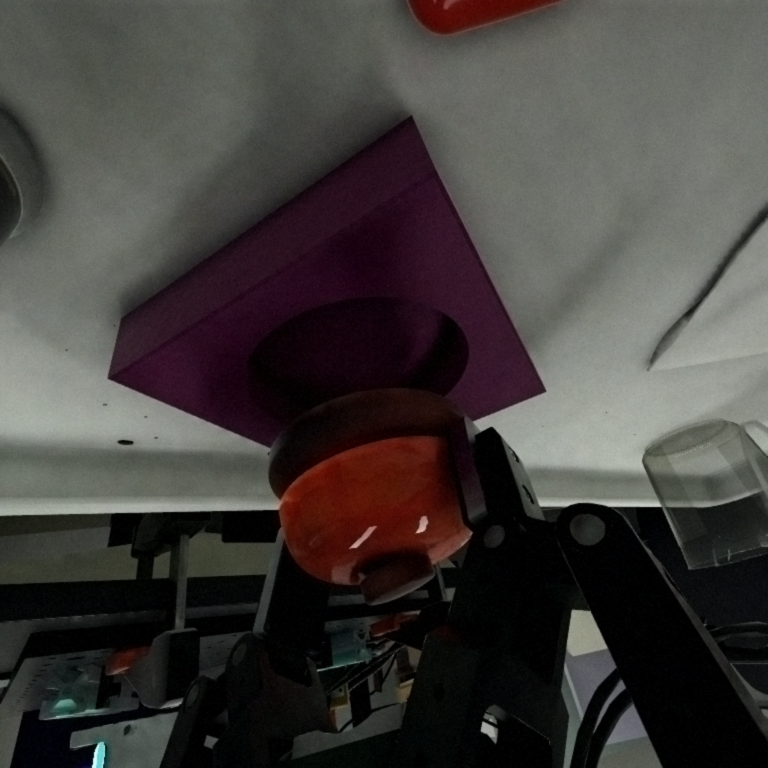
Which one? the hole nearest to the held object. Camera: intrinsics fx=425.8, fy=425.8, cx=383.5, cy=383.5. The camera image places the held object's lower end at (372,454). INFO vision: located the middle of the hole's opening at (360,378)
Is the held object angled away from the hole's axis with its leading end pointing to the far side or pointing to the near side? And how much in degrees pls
far side, 7°

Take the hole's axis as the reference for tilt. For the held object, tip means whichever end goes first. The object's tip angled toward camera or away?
away

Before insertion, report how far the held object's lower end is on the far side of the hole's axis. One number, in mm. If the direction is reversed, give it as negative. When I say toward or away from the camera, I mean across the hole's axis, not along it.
+20.4

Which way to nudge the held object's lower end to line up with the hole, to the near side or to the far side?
near side

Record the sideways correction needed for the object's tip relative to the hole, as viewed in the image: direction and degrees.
Right, 2°
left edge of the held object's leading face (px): (272,475)
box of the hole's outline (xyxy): [244, 297, 468, 432]
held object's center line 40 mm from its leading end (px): (396,569)
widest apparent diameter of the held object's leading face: 205 px
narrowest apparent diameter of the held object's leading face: 110 px
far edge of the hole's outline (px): (369,429)
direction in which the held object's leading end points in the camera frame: [-0.19, -0.74, 0.65]
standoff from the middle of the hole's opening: 19.2 mm
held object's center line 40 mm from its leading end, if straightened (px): (393,574)
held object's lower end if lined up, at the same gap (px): (369,427)
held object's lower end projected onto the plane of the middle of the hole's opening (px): (364,408)
